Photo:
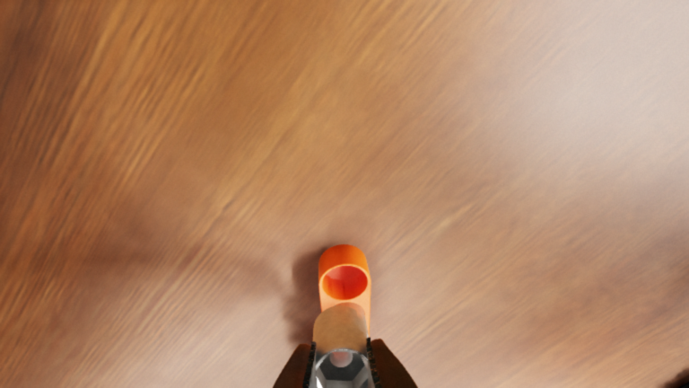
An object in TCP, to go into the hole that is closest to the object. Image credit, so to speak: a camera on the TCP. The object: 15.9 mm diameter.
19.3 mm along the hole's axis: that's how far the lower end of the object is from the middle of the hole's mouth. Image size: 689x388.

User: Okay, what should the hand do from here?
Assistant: Tilt the object's rear end 18 deg away from the camera, pivoting on its leading end. Move the object 3.2 mm right. Then push it straight in.
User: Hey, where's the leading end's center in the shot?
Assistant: [339, 328]
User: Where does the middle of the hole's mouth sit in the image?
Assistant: [344, 283]
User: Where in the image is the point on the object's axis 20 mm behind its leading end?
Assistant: [342, 373]
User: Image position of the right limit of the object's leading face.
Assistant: [365, 325]
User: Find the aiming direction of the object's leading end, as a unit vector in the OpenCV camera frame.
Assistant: [-0.06, -0.20, 0.98]
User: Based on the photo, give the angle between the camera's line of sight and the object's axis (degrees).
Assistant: 32 deg
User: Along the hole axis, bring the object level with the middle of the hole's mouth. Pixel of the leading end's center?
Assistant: [335, 283]
